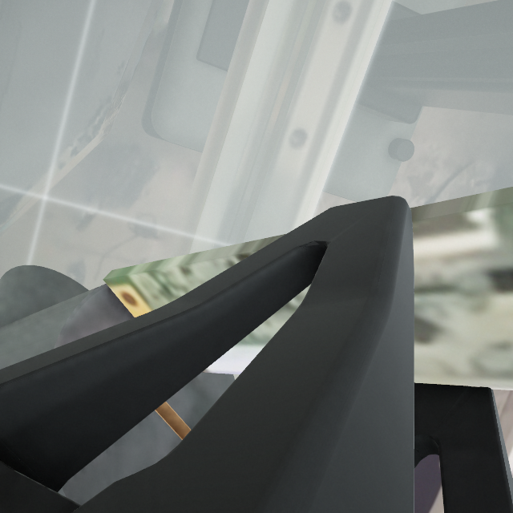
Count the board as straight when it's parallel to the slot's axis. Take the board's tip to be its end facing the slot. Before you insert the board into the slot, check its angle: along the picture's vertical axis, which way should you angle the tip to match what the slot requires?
Down

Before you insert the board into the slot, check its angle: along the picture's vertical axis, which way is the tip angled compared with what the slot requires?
Up

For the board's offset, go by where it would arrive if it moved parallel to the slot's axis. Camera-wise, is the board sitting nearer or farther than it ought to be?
nearer

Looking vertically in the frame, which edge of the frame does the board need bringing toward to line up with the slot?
The bottom edge

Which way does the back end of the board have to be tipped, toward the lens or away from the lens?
Away from the lens

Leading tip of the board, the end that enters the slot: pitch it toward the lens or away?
Toward the lens

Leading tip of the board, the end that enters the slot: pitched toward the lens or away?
Away
